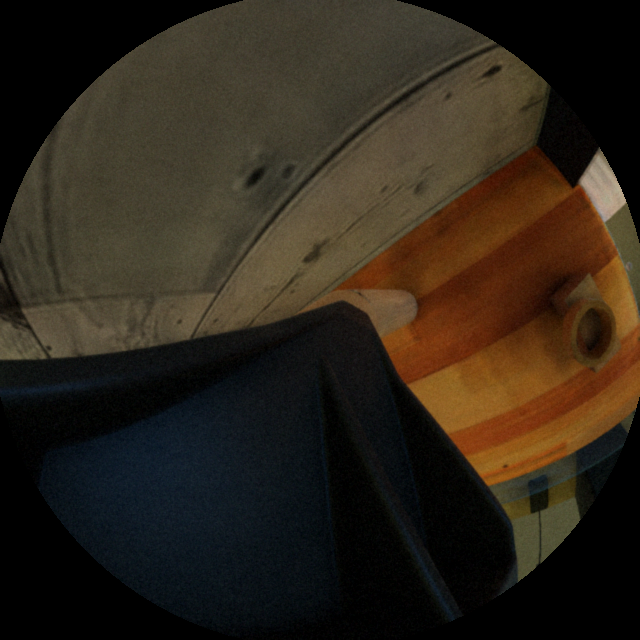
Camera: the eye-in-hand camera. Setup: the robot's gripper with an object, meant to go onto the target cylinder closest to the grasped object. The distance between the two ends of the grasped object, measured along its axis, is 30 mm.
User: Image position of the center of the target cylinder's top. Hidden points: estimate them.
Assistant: [347, 320]

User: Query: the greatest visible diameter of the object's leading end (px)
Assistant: 66

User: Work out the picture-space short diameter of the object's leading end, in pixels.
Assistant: 58

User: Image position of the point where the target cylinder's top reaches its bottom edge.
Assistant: [354, 351]

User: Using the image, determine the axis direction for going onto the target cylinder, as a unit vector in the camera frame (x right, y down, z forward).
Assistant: [0.59, -0.11, 0.80]

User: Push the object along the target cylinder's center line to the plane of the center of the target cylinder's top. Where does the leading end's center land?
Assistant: [353, 320]

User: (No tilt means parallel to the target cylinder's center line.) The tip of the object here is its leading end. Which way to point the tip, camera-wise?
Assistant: Toward the camera.

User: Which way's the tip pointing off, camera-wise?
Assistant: Away from the camera.

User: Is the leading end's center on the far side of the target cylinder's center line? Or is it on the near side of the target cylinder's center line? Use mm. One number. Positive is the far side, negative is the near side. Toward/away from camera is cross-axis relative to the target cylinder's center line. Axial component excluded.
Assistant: -3.4

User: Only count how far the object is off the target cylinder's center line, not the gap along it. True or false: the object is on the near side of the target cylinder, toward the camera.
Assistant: True

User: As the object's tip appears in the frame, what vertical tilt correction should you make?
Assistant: Tip tilted down
